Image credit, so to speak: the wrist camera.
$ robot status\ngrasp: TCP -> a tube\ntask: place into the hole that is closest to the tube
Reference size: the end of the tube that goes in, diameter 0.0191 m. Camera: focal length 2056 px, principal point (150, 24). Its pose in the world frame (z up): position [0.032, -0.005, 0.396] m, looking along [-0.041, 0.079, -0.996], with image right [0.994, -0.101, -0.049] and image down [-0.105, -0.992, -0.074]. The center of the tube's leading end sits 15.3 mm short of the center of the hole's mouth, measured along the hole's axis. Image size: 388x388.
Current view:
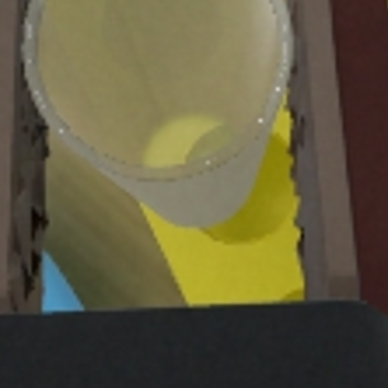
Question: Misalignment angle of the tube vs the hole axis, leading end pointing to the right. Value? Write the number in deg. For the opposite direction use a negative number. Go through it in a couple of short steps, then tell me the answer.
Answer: Leading end at (196, 171)
50 mm back along its center line: (191, 155)
If it were straight, that would be at (187, 170)
The difference has a component of 4.0 px to the right
At about 6.92 px/mm, that's 4.0 / 6.92 = 0.6 mm
Its tail end leans asin(0.6 / 50) = 1° that way, so its leading end points to the left
Answer: -1

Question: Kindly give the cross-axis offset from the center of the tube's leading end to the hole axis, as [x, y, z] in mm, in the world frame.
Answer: [7.2, -2.8, 0.0]

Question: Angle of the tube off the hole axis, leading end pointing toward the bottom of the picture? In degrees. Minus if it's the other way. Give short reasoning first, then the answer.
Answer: Leading end at (196, 171)
50 mm back along its center line: (191, 155)
If it were straight, that would be at (187, 170)
The difference has a component of 14.8 px toward the top of the picture
At about 6.94 px/mm, that's 14.8 / 6.94 = 2.1 mm
Its tail end leans asin(2.1 / 50) = 2° that way, so its leading end points toward the bottom of the picture
Answer: 2

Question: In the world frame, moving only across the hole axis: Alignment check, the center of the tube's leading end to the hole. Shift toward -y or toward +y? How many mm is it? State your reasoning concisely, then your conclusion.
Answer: Move to the right ≈ 7.4 mm, along [0.99, -0.10, 0.00]
Move toward the bottom of the picture ≈ 2.0 mm, along [-0.10, -0.99, 0.00]
y: 7.4 × -0.1 + 2.0 × -0.99 = -2.7 mm
Answer: -y, 2.7 mm

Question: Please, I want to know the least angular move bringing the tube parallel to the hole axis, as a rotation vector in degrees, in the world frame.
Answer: [2, -1, 0]

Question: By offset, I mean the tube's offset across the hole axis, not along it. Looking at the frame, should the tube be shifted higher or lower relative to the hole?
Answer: Lower

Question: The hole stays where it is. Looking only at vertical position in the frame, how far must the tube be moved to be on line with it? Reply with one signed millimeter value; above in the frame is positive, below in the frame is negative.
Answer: -2.0 mm

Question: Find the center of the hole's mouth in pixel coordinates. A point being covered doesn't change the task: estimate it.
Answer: (240, 183)

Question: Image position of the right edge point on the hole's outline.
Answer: (303, 183)

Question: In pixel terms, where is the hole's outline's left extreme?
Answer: (178, 183)

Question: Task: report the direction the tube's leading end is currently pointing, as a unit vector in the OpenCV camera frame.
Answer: [0.04, 0.12, 0.99]

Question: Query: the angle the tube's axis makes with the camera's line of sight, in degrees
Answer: 3 degrees

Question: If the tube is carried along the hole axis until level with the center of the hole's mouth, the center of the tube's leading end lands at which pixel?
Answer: (198, 171)

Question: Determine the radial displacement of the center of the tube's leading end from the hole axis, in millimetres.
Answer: 7.7 mm
